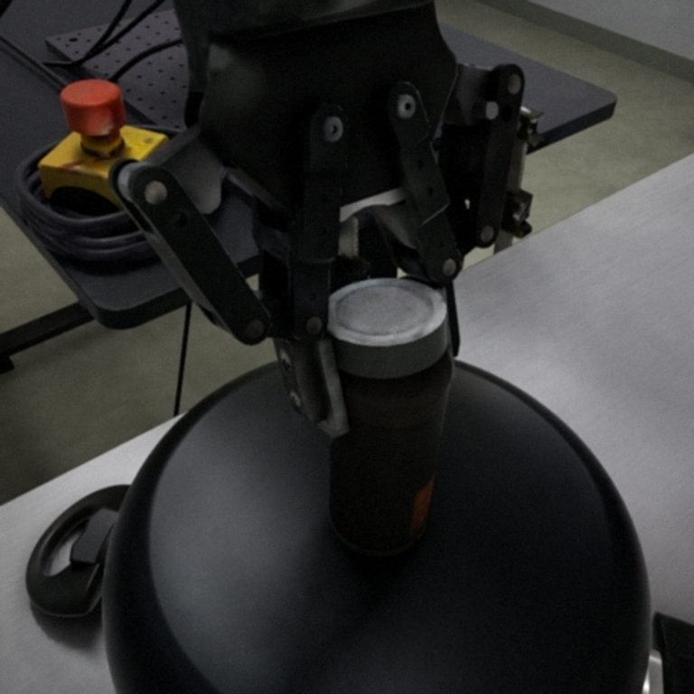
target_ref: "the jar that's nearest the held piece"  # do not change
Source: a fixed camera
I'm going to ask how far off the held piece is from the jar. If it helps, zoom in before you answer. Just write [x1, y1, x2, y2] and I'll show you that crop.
[250, 250, 510, 510]
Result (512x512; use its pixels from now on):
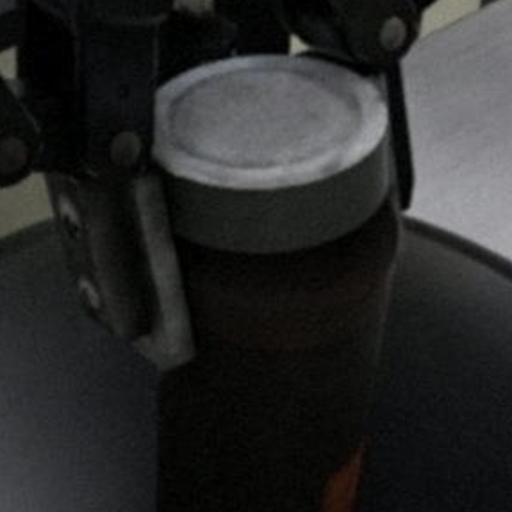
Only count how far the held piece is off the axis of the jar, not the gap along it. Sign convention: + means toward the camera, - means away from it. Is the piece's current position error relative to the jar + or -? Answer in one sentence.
The error is -.
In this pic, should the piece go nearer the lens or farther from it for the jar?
Nearer
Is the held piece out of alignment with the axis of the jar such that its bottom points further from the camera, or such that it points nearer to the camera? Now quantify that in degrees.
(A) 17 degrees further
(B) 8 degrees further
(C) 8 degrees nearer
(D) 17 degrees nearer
C
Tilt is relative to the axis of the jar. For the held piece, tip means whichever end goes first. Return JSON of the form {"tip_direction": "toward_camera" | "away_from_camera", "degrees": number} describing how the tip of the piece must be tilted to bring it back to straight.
{"tip_direction": "away_from_camera", "degrees": 8}
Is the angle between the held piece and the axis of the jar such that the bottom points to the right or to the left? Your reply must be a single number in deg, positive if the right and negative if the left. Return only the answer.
7
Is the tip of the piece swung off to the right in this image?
Yes.
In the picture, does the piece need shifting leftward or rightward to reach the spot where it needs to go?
It needs shifting rightward.
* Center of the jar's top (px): (279, 222)
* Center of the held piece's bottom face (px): (265, 180)
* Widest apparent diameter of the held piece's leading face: 241 px
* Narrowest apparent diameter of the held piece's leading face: 134 px
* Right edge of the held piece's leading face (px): (388, 179)
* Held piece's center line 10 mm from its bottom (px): (263, 130)
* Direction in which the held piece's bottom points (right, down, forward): [0.07, 0.83, 0.56]
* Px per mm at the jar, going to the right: 5.9
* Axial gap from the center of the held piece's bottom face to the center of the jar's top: 7 mm
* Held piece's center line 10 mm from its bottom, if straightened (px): (269, 135)
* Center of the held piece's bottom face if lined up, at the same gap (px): (282, 194)
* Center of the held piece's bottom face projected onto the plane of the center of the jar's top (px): (263, 209)
